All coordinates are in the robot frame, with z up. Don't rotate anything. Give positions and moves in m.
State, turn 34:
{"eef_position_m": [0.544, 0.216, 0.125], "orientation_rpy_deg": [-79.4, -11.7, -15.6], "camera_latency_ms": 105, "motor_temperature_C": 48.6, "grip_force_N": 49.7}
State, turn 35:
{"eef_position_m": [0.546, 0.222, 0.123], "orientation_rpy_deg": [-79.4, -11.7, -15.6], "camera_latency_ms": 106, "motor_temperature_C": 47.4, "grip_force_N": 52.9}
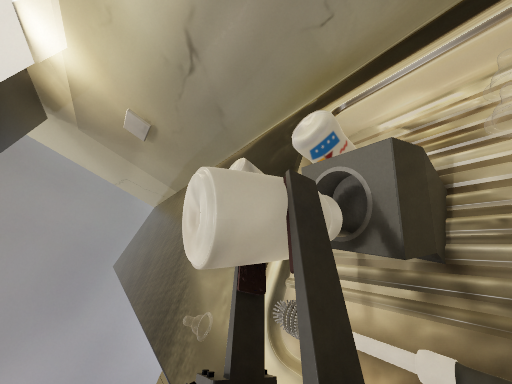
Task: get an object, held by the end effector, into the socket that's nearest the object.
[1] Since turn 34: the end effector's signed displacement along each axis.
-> [0.002, 0.006, -0.002]
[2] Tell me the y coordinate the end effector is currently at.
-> 0.222 m
